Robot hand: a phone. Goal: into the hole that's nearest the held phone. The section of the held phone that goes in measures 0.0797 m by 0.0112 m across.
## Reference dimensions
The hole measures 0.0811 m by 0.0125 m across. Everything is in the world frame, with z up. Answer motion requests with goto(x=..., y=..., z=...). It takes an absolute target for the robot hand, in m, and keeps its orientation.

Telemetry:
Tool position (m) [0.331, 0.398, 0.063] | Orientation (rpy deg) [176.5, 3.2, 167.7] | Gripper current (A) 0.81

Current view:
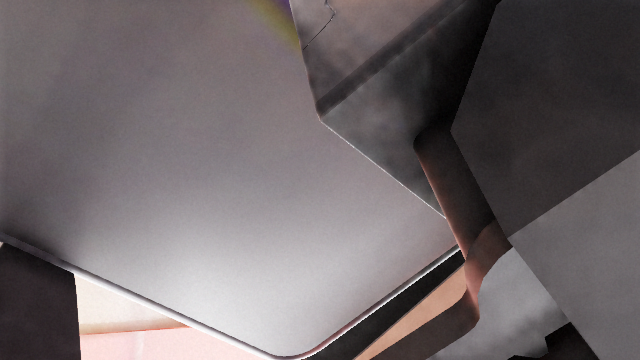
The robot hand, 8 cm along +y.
goto(x=0.331, y=0.478, z=0.063)
